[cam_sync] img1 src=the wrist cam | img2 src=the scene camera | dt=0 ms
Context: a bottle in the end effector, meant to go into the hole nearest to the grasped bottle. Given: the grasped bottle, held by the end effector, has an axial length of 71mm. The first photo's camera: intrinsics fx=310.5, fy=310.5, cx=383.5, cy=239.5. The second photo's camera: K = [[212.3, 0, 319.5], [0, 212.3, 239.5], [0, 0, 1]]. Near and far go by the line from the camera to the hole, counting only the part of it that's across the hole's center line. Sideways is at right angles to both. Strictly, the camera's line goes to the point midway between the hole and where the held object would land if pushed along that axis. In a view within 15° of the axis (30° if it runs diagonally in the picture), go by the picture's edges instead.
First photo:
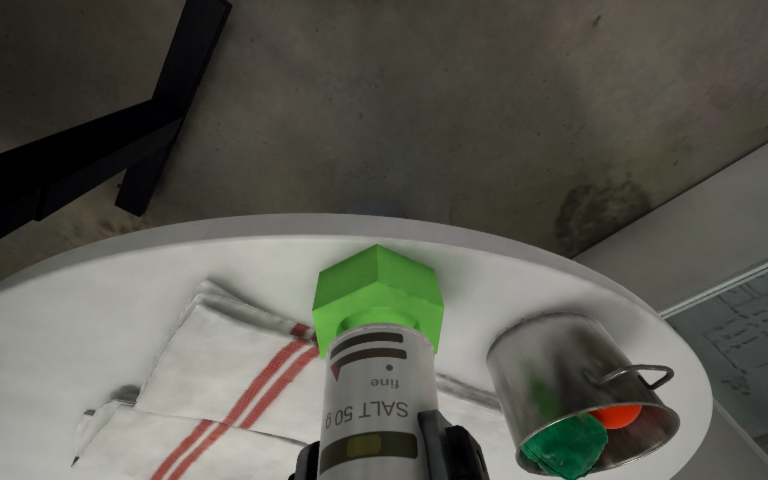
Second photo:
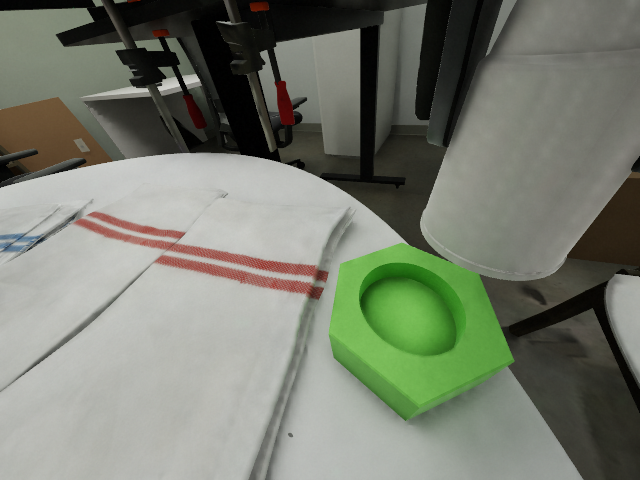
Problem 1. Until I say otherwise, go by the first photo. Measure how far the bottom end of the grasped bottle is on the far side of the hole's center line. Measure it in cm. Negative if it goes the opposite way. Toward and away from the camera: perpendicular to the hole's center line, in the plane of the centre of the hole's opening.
-2.7
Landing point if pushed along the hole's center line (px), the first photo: [378, 301]
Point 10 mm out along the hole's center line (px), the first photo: [379, 350]
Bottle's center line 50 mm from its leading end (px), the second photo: [567, 69]
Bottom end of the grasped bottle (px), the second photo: [482, 233]
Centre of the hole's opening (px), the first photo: [379, 334]
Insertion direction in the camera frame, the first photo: [-0.04, -0.57, 0.82]
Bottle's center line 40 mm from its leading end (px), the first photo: [383, 464]
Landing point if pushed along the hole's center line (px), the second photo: [456, 281]
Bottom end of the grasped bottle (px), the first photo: [380, 355]
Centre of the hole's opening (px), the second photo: [408, 301]
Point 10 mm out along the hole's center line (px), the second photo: [412, 289]
